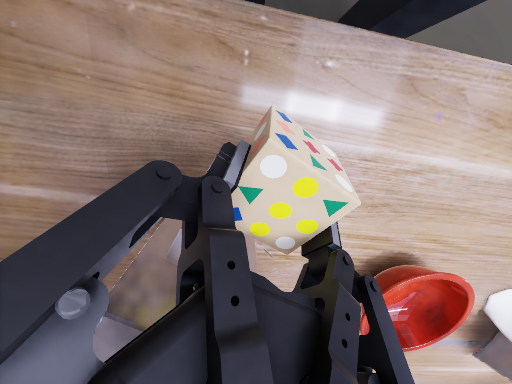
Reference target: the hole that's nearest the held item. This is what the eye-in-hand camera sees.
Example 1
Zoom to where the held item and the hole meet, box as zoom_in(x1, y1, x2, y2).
zoom_in(60, 114, 330, 384)
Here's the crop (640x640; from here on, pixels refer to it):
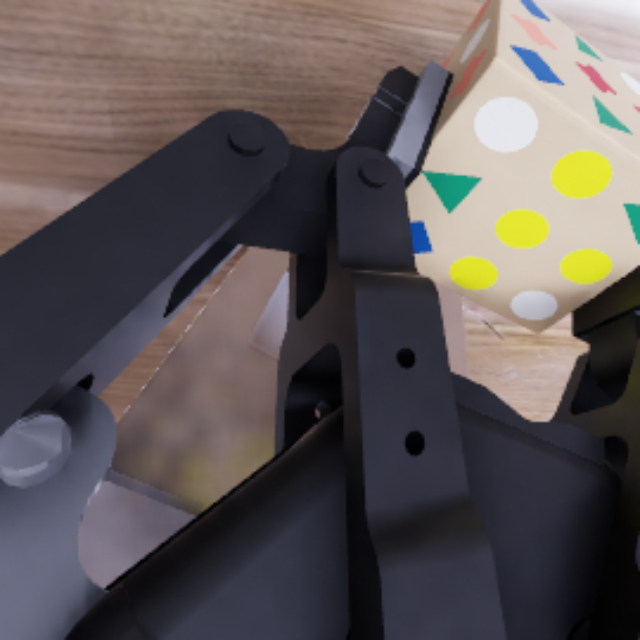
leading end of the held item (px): (462, 219)
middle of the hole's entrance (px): (365, 322)
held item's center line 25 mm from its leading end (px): (513, 165)
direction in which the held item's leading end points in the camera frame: [-0.56, 0.63, 0.54]
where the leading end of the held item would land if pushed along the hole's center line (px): (367, 322)
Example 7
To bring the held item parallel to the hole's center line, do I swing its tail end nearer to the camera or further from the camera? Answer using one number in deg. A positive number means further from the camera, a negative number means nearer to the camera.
+18
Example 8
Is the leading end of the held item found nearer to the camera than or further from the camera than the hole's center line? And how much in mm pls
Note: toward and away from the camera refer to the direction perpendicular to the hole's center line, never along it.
0.8 mm further
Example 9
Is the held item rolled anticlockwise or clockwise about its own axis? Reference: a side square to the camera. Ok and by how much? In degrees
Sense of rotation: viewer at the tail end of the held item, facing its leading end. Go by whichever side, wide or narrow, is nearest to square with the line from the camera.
23° anticlockwise
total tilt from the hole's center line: 19°
